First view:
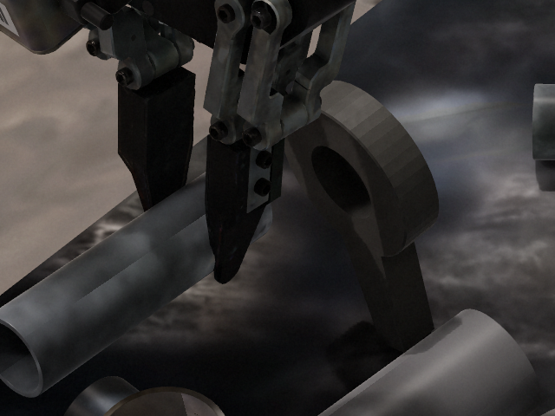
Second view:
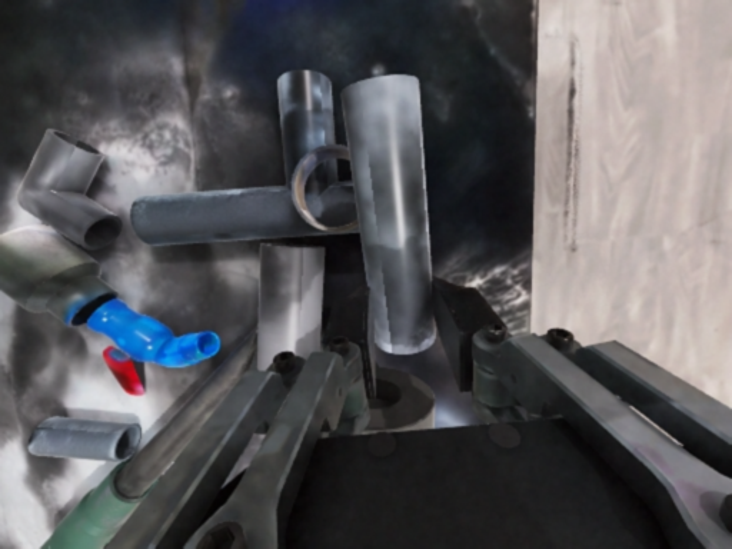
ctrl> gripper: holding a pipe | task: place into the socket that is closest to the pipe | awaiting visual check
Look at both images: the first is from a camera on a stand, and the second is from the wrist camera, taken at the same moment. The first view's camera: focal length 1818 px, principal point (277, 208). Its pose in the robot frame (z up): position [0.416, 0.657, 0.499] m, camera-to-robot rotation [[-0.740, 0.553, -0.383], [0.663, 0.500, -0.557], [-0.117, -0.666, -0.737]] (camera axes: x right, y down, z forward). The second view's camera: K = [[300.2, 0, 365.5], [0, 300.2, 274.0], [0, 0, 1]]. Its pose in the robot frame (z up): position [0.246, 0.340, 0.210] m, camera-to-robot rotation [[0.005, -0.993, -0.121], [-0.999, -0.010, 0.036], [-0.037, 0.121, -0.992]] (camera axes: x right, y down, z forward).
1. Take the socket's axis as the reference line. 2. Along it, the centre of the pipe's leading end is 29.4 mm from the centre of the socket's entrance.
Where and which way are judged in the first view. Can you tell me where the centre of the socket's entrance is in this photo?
(341, 182)

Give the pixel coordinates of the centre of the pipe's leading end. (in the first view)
(241, 199)

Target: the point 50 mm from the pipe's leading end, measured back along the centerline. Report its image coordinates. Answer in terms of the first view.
(129, 275)

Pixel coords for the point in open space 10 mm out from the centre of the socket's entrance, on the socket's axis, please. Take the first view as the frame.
(318, 199)

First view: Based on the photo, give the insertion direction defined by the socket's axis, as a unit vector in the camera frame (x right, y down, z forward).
[0.74, -0.55, 0.38]

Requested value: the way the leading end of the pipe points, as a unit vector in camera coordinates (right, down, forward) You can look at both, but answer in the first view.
[0.66, -0.46, 0.60]

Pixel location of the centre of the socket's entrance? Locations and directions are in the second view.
(372, 392)

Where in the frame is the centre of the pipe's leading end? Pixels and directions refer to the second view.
(405, 337)

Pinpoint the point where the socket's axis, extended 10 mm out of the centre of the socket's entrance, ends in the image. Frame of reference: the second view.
(373, 372)

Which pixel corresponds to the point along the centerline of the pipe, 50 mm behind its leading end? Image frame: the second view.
(393, 226)

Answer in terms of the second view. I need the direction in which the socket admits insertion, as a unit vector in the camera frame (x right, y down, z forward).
[-0.01, 0.99, 0.12]

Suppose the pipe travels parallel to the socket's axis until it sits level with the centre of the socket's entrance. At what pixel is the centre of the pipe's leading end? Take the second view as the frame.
(403, 399)

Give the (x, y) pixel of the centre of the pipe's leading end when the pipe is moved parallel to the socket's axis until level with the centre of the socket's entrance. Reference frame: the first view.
(309, 148)

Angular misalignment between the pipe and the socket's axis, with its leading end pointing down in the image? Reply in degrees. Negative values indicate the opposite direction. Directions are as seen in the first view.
1

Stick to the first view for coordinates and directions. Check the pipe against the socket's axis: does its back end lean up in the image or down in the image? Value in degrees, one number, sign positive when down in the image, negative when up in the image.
-1

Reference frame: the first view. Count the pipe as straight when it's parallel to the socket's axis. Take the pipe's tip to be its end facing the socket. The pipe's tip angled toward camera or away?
away

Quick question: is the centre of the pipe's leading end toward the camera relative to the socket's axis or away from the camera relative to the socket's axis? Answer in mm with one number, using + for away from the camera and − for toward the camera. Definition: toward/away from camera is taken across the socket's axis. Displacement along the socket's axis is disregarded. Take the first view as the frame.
4.1

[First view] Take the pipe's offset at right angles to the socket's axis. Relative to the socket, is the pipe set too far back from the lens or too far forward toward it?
Too far back from the lens, 4.1 mm.

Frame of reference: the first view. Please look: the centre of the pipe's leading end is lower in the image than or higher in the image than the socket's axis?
higher

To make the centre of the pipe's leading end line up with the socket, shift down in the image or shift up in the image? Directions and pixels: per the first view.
down

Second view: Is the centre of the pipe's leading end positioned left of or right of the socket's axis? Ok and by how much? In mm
right, 14.5 mm
